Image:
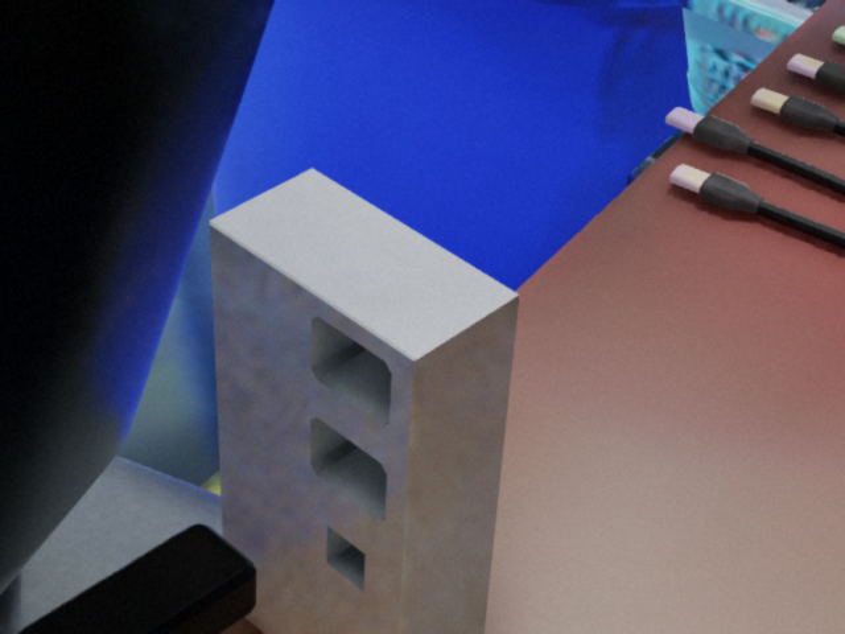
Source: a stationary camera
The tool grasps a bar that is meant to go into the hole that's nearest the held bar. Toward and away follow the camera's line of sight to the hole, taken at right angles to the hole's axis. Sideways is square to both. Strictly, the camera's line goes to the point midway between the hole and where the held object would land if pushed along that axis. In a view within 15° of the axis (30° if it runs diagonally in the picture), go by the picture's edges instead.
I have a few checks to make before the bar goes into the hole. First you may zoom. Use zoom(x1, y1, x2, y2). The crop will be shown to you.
zoom(90, 244, 480, 634)
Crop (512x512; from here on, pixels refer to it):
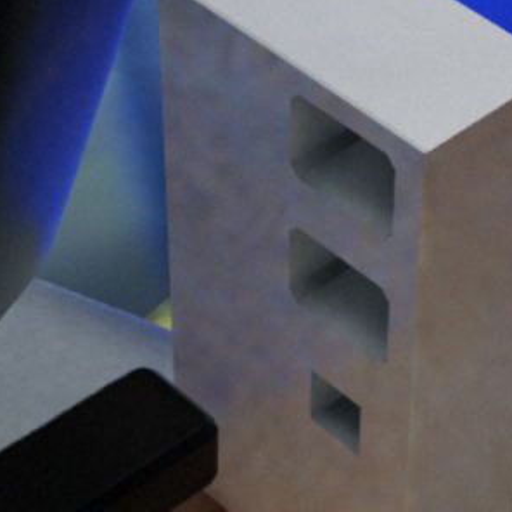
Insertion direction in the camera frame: [0.70, -0.43, 0.58]
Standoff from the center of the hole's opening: 27.0 mm
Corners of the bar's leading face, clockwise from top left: (147, 355), (224, 420), (223, 478), (148, 413)
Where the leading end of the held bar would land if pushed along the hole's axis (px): (335, 315)
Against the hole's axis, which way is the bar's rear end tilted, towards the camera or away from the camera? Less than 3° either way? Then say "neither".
neither
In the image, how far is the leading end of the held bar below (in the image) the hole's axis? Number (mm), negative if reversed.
2.1
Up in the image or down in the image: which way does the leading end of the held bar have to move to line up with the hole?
Up
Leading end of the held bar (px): (185, 416)
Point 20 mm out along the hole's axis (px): (227, 369)
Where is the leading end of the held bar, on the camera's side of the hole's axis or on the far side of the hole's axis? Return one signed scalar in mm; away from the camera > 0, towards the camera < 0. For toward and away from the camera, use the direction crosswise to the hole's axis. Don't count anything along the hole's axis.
3.5
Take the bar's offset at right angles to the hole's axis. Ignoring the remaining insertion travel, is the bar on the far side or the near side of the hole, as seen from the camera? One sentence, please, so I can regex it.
It is on the far side.
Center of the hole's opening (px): (337, 295)
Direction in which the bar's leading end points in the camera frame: [0.70, -0.41, 0.59]
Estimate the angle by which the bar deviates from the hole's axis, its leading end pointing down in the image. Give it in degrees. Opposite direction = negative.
1.0
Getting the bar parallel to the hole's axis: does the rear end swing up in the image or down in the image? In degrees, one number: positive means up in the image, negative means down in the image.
-1.0
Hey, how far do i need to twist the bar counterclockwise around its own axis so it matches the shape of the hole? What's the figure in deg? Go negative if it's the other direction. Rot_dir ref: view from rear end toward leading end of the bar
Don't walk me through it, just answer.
1.2
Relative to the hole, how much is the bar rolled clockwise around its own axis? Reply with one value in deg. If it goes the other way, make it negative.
1.2
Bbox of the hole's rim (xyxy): [289, 221, 389, 370]
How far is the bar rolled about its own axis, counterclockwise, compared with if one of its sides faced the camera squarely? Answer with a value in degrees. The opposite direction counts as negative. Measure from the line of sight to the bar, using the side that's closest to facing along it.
34.9
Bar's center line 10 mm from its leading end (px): (125, 455)
